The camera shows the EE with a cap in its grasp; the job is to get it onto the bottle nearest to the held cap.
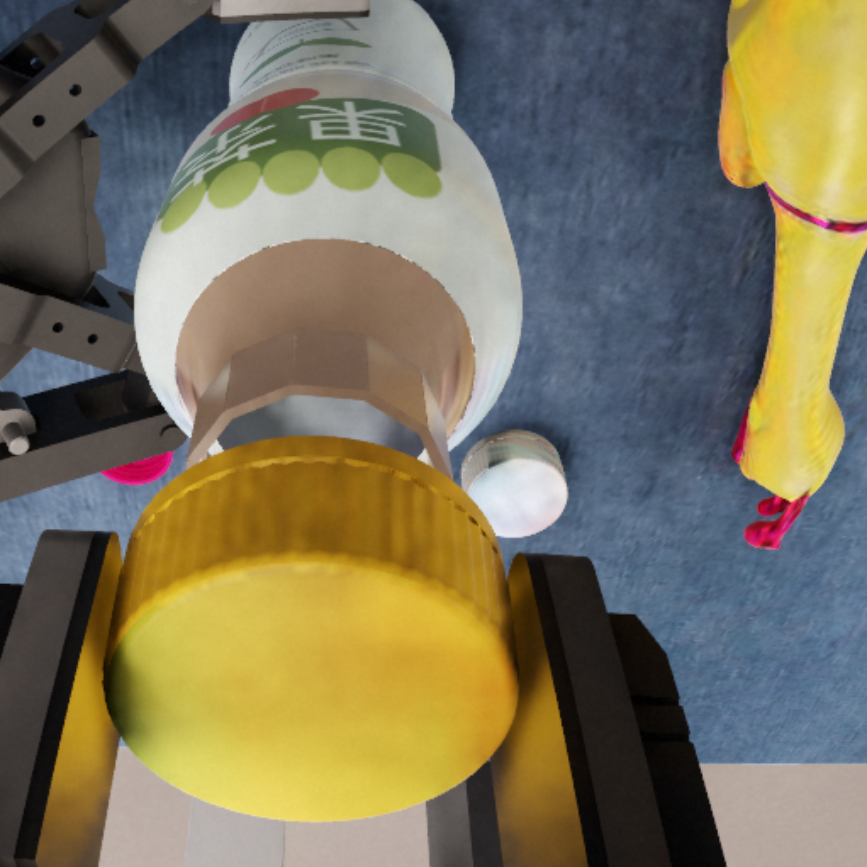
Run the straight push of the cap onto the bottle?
No. Move the cap 6.4 mm to the far side. Then slide it straight on.
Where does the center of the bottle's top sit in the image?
[317, 497]
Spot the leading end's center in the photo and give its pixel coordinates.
[313, 588]
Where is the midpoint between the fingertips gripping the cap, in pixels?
[311, 645]
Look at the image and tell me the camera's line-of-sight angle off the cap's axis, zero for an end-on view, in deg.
44°
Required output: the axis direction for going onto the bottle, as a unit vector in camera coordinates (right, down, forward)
[0.01, -0.75, 0.66]
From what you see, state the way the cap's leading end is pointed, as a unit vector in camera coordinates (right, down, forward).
[0.01, -0.75, 0.66]
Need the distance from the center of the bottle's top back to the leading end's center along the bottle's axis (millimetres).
22.7 mm
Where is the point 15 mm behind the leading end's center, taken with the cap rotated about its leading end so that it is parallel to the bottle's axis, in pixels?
[311, 701]
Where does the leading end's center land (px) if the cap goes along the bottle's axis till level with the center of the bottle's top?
[317, 456]
